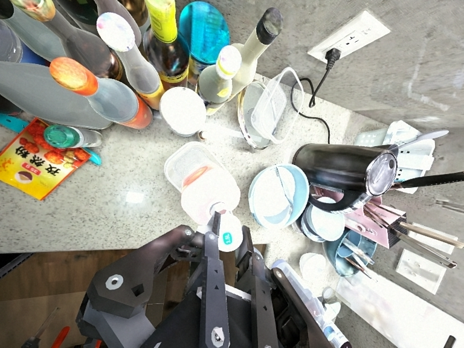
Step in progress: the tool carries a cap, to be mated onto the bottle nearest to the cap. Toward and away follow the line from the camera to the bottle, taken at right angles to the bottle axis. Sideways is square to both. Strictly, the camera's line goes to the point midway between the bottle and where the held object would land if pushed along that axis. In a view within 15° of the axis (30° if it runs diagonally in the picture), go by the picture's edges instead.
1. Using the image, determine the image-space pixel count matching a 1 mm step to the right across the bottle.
0.8

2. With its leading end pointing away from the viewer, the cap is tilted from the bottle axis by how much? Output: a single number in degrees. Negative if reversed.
8

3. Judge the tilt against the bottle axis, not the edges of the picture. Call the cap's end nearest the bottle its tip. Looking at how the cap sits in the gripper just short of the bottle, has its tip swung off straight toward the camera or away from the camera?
Its tip has swung 8° away from the camera.

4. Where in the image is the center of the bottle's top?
[223, 217]

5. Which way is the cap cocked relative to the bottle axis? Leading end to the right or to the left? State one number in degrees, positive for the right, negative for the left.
12

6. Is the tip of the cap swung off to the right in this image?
Yes.

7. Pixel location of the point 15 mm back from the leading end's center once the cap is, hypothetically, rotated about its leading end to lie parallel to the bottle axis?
[230, 234]

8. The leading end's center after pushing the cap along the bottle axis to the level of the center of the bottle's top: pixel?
[223, 220]

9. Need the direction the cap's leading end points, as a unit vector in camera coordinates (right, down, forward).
[-0.07, -0.17, 0.98]

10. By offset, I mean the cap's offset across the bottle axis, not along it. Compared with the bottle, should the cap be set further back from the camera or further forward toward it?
Further forward

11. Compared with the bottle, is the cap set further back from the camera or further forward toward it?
Further back

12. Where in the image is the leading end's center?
[226, 226]
